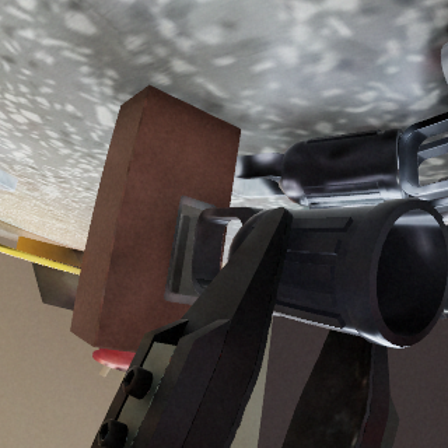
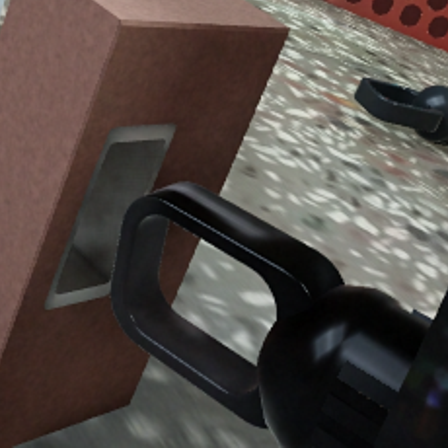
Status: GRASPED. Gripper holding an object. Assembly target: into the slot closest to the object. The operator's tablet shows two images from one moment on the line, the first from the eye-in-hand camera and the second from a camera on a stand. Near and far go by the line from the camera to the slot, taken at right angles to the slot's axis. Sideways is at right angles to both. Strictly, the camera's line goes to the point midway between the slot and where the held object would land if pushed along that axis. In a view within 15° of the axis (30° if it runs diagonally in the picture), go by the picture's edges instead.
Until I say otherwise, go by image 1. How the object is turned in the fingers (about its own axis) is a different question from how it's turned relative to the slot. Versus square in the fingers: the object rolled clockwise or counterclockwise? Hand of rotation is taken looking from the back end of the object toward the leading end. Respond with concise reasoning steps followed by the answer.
Across its leading end, its midline runs from [202, 281] to [208, 219]
Square in the fingers, that would run from [189, 277] to [220, 224]
So it's rolled about 27° counterclockwise
So: counterclockwise

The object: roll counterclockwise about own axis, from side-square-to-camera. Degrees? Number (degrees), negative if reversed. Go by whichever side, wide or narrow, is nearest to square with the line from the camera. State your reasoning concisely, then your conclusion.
Across its leading end, its midline runs from [202, 281] to [208, 219]
Square to the camera, that would run from [199, 281] to [210, 220]
So it's rolled about 6° counterclockwise
So: 6

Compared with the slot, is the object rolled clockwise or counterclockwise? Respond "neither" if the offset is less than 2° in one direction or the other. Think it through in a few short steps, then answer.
Across its leading end, its midline runs from [202, 281] to [208, 219]
Matched to the slot, that would run from [198, 281] to [211, 220]
So it's rolled about 7° counterclockwise
So: counterclockwise

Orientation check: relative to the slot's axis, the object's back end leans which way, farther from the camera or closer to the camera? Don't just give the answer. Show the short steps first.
If it were straight, the object would be seen about 34° from end-on
It's seen about 28° from end-on
Its back end leans 34 - 28 = 6° closer to the camera, so its leading end points farther from the camera
So: closer

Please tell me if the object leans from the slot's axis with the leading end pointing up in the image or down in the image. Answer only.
up

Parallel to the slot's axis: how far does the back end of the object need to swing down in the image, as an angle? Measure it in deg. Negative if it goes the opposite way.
-6
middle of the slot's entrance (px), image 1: [192, 251]
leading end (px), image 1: [205, 250]
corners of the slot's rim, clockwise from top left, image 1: [182, 203], [214, 213], [201, 297], [168, 292]
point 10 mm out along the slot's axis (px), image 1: [208, 251]
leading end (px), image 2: [134, 244]
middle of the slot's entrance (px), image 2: [109, 217]
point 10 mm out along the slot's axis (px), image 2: [145, 250]
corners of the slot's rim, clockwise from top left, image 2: [109, 142], [166, 138], [109, 283], [52, 296]
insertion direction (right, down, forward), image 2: [-0.64, -0.47, 0.60]
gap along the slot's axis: 7.6 mm
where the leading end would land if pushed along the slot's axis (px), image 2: [107, 219]
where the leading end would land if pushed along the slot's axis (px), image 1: [192, 250]

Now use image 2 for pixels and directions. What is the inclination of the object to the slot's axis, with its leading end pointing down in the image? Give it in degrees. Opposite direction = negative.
9
